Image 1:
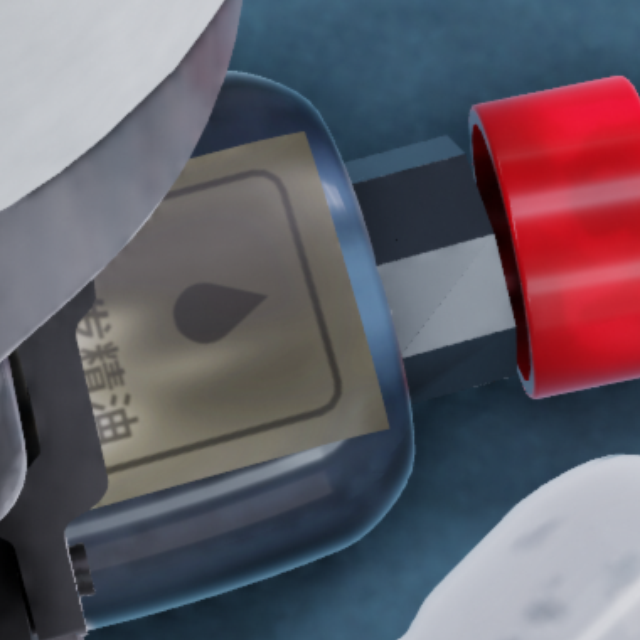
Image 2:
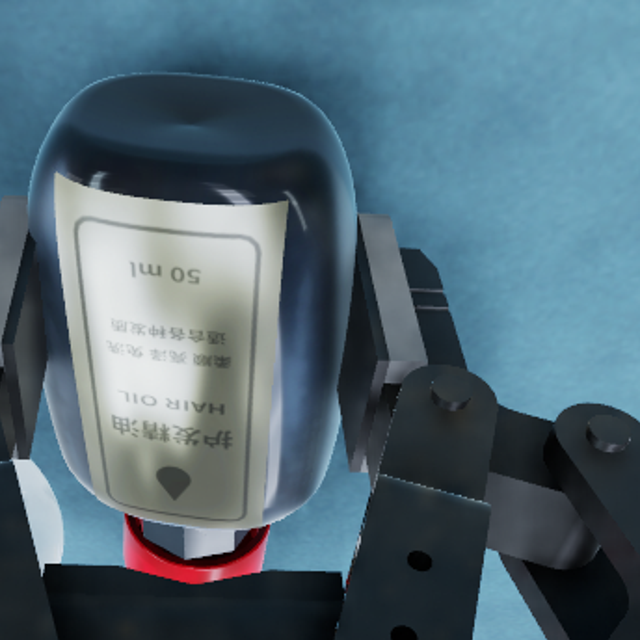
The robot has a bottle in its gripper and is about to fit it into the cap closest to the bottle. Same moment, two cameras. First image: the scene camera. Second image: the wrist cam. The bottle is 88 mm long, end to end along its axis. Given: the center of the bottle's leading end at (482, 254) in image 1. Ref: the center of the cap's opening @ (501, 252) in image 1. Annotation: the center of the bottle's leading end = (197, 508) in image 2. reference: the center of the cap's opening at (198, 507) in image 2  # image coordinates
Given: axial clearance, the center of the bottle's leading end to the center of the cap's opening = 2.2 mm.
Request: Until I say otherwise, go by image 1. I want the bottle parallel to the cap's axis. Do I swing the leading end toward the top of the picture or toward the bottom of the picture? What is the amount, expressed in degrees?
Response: 3.7° down
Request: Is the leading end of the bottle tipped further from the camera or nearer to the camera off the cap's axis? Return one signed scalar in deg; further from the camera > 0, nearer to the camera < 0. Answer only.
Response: 2.6
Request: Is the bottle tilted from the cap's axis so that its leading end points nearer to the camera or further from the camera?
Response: Further
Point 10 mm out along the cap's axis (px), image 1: (407, 271)
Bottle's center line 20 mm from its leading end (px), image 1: (297, 304)
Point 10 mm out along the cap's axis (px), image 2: (201, 477)
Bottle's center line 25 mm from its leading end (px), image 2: (195, 428)
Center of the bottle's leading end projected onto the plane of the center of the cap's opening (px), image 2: (196, 514)
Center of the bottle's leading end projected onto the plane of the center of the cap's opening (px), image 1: (502, 250)
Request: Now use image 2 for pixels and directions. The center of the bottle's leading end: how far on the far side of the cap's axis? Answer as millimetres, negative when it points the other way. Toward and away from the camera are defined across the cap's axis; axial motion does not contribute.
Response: -1.9
